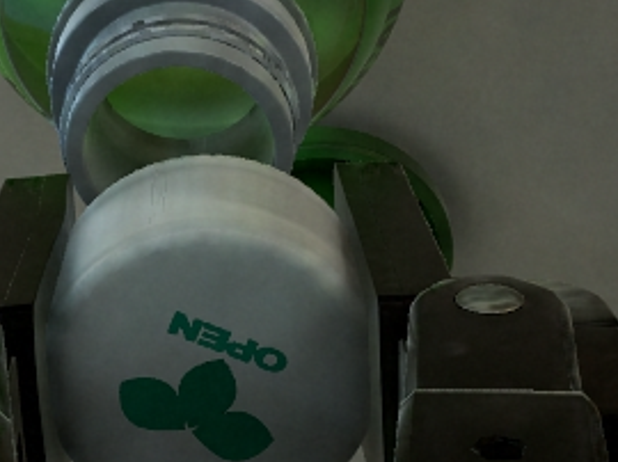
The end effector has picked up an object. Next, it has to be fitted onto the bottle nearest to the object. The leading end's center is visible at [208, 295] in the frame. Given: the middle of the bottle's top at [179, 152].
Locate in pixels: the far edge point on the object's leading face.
[205, 432]
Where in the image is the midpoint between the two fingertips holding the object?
[208, 262]
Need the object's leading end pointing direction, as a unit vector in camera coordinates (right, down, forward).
[0.04, -0.33, 0.94]
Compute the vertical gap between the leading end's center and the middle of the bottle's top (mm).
26.7
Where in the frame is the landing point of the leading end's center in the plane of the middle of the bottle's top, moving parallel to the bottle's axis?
[208, 154]
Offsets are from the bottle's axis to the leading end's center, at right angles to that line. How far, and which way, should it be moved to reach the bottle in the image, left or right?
3.3 mm left
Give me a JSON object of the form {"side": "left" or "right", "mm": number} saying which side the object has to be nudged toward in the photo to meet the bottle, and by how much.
{"side": "left", "mm": 3.3}
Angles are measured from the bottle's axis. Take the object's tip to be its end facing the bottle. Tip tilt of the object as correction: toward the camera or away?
As correction, the tip should be tilted 9° toward the camera.
